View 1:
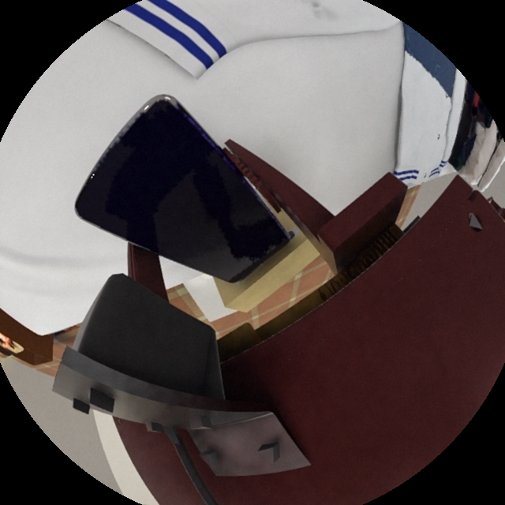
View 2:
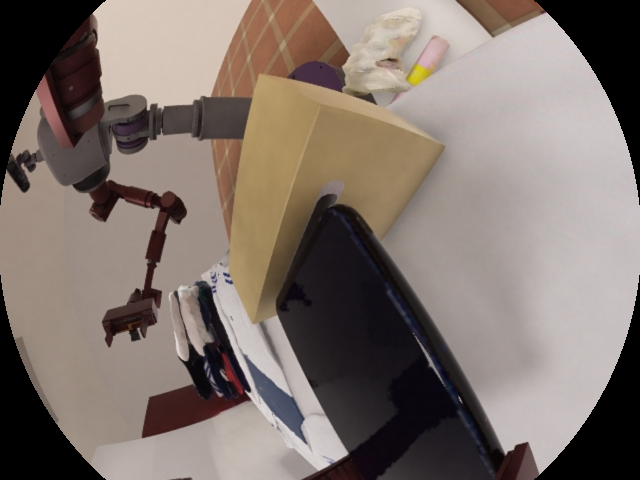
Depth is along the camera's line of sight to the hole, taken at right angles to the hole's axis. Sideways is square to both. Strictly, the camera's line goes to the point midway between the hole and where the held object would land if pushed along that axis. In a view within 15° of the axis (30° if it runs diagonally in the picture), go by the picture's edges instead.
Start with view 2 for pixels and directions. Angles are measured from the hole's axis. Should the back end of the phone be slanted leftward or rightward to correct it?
It should be slanted rightward.
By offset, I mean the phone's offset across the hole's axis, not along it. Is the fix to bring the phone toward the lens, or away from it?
Away from the lens, 6 mm.
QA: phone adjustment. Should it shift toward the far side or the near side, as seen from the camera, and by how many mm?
Far side, 6 mm
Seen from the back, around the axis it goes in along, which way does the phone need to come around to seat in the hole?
Counterclockwise
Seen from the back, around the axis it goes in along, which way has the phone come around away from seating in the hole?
Clockwise
